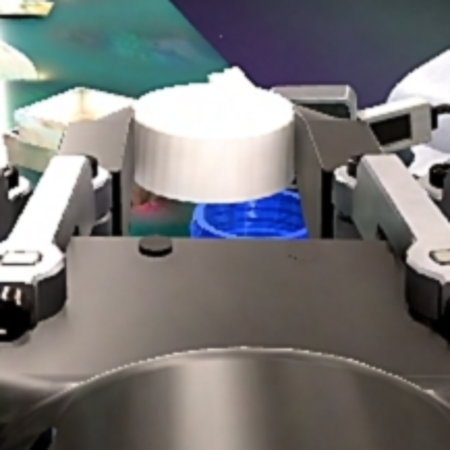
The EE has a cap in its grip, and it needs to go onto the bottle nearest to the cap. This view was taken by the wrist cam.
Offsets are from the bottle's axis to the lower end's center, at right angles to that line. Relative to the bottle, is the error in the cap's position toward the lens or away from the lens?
Toward the lens

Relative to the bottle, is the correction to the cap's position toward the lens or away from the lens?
Away from the lens

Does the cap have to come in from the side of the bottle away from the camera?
No

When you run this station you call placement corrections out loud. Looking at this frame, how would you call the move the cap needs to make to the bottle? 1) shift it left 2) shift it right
2

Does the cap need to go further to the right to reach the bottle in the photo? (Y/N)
Y

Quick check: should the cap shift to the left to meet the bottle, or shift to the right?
It should shift to the right.
